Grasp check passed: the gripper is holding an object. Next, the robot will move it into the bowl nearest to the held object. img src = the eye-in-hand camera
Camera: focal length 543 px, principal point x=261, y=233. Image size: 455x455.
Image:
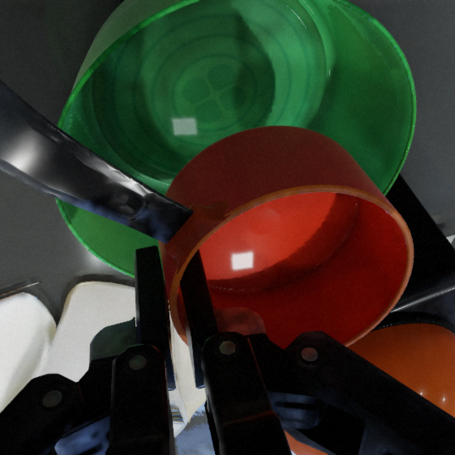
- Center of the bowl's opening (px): x=245, y=171
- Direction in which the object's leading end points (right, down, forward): [-0.26, -0.63, 0.73]
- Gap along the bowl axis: 6.3 mm
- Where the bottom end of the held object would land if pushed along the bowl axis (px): x=252, y=201
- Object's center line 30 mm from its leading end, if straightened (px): x=285, y=283
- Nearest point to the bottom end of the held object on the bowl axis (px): x=250, y=184

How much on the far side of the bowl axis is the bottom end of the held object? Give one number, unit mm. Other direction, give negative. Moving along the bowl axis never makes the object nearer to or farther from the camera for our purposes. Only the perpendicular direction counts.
14.4

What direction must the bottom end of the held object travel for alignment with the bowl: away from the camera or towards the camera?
Towards

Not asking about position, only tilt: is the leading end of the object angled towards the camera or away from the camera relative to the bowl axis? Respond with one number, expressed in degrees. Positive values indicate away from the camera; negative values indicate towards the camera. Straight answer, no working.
6.6

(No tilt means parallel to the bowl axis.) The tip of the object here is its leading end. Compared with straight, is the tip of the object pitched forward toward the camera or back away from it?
The tip is pitched back away from the camera.
